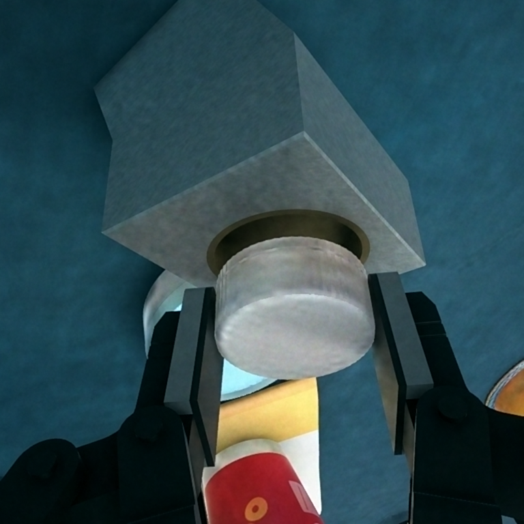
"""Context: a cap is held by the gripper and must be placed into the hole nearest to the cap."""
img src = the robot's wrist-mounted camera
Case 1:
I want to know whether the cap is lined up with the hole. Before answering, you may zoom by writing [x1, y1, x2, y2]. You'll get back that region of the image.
[160, 120, 420, 380]
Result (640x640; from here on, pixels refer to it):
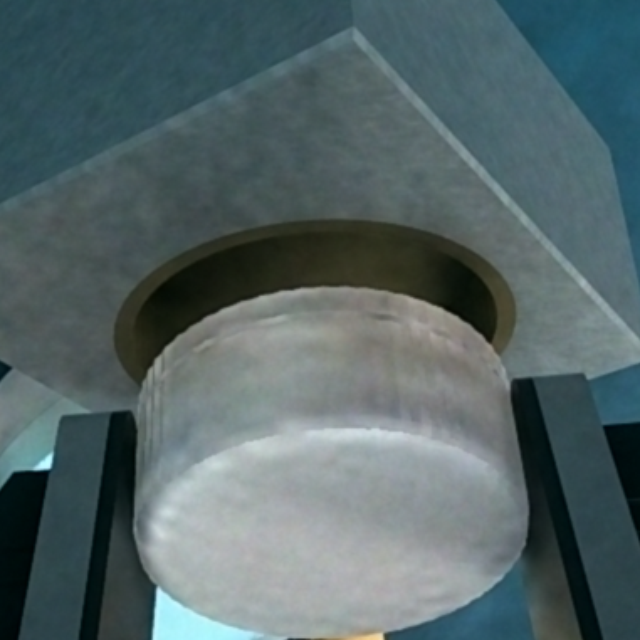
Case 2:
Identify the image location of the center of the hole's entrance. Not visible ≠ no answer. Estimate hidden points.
(314, 337)
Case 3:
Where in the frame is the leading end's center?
(323, 409)
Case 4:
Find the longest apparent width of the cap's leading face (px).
370
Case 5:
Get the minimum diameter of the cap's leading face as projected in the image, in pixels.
226
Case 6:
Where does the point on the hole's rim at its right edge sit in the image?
(497, 324)
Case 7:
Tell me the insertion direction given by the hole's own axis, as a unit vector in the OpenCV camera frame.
[-0.04, -0.86, 0.51]
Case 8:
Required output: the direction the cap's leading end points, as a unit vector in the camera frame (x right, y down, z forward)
[-0.02, -0.77, 0.64]
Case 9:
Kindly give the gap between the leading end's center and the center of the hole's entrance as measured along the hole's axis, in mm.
10
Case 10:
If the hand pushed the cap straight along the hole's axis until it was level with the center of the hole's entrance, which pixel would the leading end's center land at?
(316, 327)
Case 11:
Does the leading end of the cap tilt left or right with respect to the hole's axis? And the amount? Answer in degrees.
0°
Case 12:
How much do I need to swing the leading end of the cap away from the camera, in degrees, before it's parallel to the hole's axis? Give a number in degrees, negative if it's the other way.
-9
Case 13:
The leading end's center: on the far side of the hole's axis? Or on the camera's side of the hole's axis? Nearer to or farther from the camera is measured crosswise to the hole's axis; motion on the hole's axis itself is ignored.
camera's side
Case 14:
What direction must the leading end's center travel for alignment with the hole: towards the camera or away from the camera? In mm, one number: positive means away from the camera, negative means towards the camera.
2
